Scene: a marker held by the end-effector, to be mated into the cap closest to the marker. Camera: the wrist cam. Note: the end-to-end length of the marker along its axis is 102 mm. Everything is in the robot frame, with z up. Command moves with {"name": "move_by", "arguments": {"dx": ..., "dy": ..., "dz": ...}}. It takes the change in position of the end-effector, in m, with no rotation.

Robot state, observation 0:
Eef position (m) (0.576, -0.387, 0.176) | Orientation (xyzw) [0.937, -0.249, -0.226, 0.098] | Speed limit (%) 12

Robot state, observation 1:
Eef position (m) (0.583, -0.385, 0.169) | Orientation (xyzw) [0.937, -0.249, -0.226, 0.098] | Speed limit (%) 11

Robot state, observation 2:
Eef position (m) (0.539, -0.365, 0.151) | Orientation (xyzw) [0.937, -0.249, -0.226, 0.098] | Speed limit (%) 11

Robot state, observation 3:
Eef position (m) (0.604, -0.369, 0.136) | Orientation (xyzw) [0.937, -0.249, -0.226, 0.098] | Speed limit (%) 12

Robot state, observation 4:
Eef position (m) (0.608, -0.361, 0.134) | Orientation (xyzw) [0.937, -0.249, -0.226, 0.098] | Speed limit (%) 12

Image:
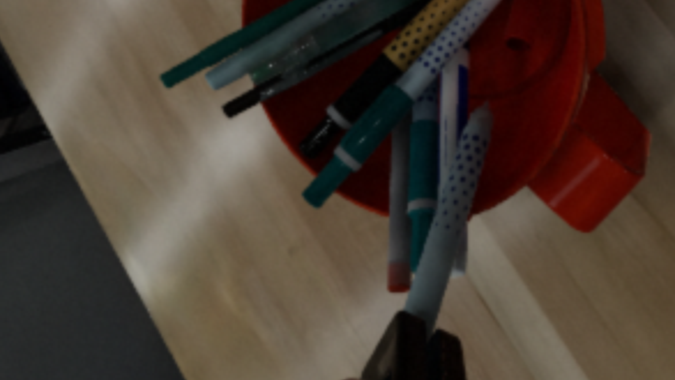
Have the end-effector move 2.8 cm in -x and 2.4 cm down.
{"name": "move_by", "arguments": {"dx": -0.028, "dy": 0.000, "dz": -0.024}}
